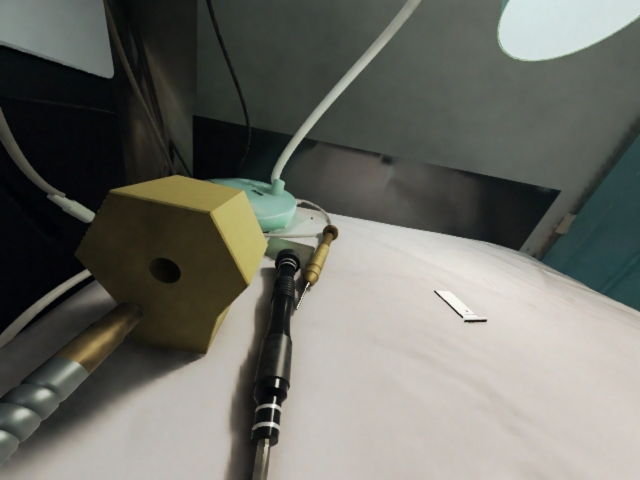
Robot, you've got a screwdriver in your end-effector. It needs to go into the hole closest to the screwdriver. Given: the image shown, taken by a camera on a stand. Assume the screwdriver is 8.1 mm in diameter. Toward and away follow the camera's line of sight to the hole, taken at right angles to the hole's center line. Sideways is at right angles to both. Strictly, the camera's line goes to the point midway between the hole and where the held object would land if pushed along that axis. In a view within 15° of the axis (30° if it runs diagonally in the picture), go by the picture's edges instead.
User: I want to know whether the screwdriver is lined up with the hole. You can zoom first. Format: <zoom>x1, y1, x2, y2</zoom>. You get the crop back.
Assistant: <zoom>10, 190, 220, 400</zoom>
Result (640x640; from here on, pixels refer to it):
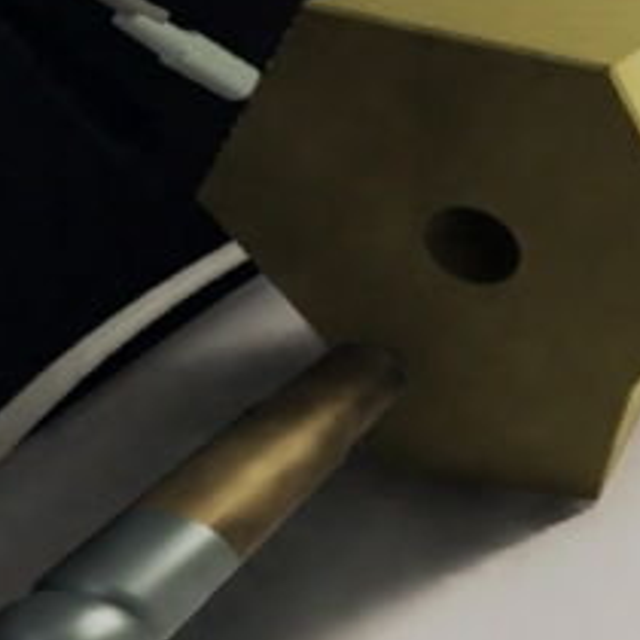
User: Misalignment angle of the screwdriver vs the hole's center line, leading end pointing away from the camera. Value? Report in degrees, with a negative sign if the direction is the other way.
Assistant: -3.7
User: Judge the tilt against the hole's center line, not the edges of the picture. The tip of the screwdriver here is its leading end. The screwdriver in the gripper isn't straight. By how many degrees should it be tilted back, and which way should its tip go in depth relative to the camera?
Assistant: 3.7°, tip away from the camera
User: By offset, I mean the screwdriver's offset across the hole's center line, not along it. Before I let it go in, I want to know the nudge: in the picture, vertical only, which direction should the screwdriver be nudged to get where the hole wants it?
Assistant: Up
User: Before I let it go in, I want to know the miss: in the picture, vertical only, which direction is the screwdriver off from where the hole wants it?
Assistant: Down
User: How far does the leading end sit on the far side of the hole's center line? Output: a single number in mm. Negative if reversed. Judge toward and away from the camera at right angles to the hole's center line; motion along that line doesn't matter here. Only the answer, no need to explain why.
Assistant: 9.4
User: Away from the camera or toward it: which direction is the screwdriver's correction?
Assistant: Toward the camera.
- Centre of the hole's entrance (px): (472, 246)
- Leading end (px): (378, 360)
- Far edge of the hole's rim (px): (445, 271)
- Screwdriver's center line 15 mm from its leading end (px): (218, 506)
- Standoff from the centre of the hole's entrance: 8.2 mm
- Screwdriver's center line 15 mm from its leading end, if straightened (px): (224, 501)
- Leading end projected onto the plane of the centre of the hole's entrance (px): (437, 306)
